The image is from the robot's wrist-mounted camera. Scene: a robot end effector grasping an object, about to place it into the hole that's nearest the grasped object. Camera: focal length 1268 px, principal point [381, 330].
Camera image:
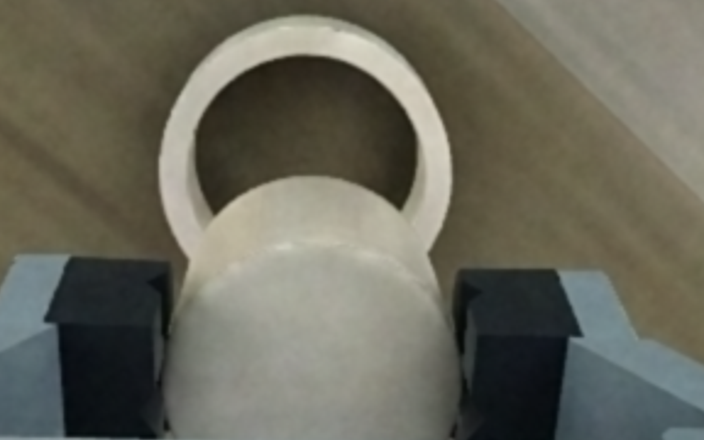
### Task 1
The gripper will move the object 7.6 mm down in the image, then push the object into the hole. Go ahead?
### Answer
Not yet. That move goes the wrong way. Move the object 7.6 mm up in the image. Then guide it straight in.
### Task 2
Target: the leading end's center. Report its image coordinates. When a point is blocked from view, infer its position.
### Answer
[310, 295]
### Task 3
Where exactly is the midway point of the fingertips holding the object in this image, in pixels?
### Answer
[313, 321]
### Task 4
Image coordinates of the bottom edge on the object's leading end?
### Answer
[312, 410]
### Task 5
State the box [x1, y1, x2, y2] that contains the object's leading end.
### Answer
[185, 173, 434, 410]
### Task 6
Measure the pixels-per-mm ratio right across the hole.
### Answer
7.3
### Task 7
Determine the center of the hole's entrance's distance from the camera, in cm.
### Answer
17.5 cm
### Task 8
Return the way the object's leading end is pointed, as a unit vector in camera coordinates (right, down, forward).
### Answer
[-0.06, -0.33, 0.94]
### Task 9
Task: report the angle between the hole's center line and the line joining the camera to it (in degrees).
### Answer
13°
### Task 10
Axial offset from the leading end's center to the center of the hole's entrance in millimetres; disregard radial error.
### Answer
Hard to tell from nearly end-on: probably 18 to 36 mm. A look from the side would settle it.
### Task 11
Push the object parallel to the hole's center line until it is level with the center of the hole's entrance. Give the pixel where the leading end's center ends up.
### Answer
[311, 231]
